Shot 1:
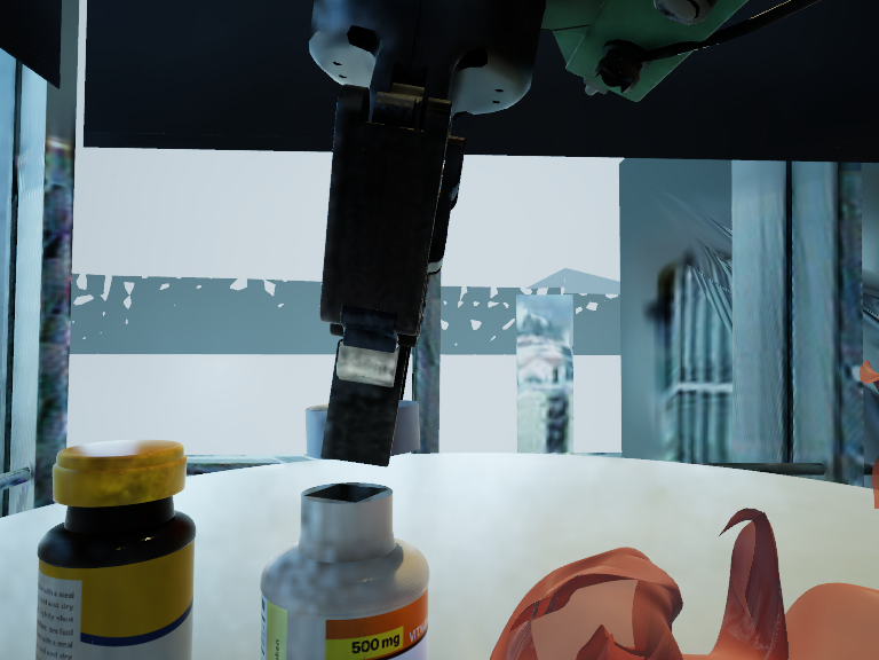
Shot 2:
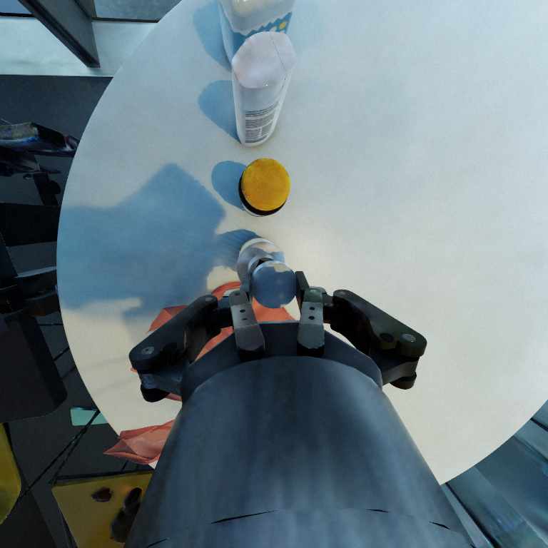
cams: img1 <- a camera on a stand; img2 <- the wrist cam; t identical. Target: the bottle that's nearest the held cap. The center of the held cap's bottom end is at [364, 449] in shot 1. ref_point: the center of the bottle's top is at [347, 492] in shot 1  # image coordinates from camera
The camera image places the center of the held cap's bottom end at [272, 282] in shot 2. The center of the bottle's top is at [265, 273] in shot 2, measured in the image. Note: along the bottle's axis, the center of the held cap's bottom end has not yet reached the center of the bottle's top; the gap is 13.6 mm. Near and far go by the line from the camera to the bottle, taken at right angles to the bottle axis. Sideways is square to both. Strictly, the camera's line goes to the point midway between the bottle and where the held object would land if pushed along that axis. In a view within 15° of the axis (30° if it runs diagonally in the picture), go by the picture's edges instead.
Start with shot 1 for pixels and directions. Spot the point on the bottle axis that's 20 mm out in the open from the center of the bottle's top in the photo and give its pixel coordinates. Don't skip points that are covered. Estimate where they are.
[347, 433]
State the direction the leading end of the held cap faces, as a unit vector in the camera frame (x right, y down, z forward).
[0.05, 1.00, -0.04]
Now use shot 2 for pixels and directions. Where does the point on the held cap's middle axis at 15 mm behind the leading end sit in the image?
[274, 286]
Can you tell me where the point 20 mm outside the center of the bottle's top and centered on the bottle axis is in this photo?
[267, 278]
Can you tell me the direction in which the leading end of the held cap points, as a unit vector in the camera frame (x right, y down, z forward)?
[-0.13, -0.18, 0.97]
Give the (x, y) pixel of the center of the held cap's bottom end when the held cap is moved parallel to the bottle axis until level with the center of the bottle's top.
[270, 278]
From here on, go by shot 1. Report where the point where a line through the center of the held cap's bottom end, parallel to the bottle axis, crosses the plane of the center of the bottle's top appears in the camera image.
[363, 488]
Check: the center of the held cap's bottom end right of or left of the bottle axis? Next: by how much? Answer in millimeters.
Right, 5.7 mm
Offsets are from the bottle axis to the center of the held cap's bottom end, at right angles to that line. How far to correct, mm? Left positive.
5.7 mm
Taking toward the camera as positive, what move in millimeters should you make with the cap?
4.6 mm
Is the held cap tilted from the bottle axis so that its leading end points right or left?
Right
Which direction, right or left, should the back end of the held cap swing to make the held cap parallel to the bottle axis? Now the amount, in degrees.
Right, 3°
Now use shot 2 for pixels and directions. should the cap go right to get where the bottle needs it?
no
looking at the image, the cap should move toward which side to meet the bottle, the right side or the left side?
the left side
